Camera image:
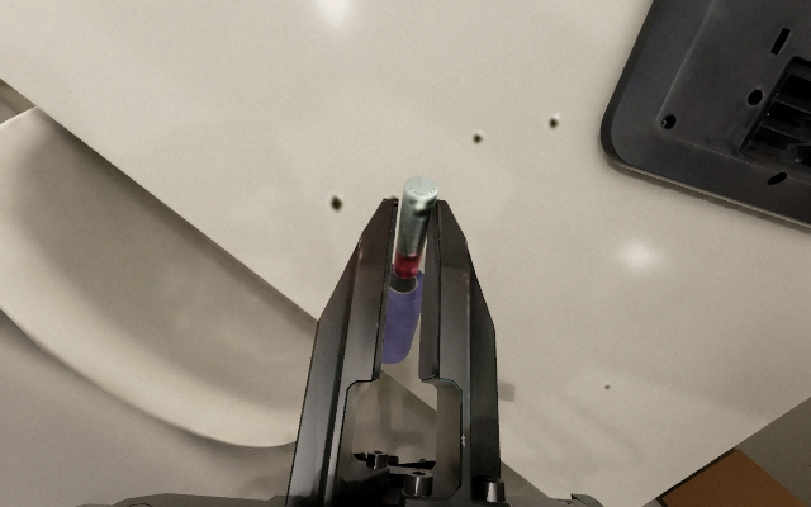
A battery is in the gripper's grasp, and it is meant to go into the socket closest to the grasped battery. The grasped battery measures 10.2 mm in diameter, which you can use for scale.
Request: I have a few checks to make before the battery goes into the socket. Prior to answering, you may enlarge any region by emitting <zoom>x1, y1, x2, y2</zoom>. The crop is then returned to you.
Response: <zoom>310, 180, 450, 320</zoom>
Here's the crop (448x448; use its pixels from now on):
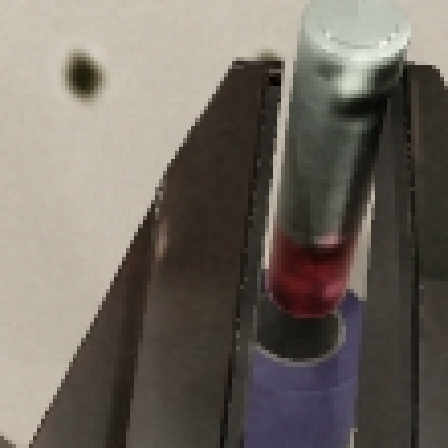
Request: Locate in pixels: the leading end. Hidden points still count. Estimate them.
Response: (304, 291)
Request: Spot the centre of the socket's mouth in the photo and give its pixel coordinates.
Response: (294, 325)
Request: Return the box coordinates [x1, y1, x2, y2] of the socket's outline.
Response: [248, 292, 340, 360]
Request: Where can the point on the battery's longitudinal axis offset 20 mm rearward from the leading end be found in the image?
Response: (324, 190)
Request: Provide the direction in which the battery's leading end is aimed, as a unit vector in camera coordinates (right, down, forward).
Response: [-0.11, 0.60, 0.79]
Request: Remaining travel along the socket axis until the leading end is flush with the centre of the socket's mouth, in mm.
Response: 4.7 mm
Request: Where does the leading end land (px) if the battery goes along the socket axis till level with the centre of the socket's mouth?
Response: (299, 316)
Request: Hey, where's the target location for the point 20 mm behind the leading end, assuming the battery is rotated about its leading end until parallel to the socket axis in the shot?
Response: (330, 168)
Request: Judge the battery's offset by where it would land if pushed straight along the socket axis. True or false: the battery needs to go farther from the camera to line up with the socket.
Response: False
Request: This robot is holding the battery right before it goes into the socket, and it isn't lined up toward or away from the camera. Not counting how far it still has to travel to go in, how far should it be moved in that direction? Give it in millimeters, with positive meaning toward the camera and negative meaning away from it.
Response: +1.7 mm
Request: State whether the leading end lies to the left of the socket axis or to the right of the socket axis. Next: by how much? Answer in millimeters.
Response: 0.4 mm right
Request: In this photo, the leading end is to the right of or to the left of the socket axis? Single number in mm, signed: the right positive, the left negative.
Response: 0.4
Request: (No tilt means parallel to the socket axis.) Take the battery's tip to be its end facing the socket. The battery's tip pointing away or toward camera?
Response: away
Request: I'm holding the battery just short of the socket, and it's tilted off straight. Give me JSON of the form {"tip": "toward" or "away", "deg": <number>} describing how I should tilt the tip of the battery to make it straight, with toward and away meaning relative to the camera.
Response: {"tip": "toward", "deg": 10.6}
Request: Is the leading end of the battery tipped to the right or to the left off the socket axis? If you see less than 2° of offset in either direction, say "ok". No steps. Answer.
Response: ok
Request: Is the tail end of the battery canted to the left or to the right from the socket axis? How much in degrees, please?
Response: 0.4° left
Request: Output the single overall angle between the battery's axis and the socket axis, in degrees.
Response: 10.6
